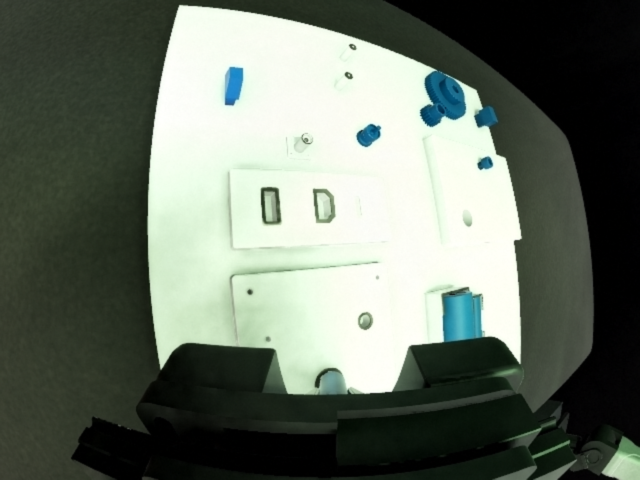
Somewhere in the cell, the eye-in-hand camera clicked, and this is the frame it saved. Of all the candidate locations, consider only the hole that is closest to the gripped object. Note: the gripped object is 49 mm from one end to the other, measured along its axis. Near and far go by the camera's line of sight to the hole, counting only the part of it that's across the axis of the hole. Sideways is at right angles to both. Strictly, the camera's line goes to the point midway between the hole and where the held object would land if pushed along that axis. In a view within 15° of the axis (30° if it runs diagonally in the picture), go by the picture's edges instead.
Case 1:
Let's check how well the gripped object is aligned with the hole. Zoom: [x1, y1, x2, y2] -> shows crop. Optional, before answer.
[280, 340, 380, 440]
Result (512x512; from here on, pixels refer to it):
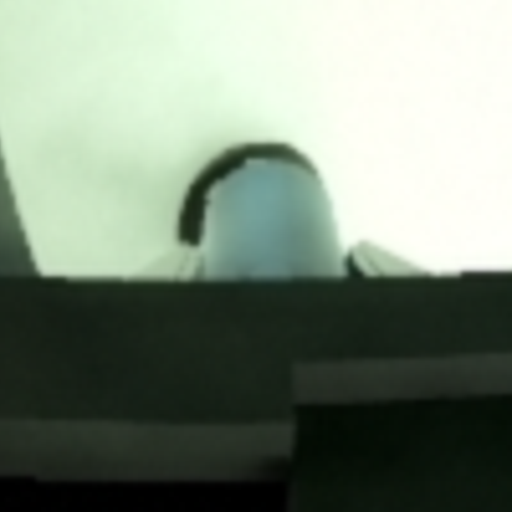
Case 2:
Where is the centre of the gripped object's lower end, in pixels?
[270, 220]
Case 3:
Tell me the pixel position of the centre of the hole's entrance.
[256, 222]
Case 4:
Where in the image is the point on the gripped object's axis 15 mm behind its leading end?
[271, 255]
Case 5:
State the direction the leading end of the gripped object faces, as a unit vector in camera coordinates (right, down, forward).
[0.03, 0.20, 0.98]
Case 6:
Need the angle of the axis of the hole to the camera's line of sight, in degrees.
33
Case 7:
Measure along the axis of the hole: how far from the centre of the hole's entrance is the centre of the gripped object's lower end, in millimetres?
8 mm
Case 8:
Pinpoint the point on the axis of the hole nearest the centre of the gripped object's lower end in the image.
[284, 238]
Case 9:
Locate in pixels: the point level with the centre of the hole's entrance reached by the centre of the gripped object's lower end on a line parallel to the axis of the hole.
[241, 204]
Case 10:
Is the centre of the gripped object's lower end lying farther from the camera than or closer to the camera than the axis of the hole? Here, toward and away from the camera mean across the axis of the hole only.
closer
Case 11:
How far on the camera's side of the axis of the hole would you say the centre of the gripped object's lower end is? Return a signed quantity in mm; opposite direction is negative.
+3
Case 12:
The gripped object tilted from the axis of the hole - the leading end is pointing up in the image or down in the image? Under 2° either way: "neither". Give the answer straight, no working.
up
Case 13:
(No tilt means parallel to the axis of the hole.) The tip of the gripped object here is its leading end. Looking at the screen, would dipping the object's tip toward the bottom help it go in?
Yes
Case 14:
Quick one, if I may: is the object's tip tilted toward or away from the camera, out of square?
Away
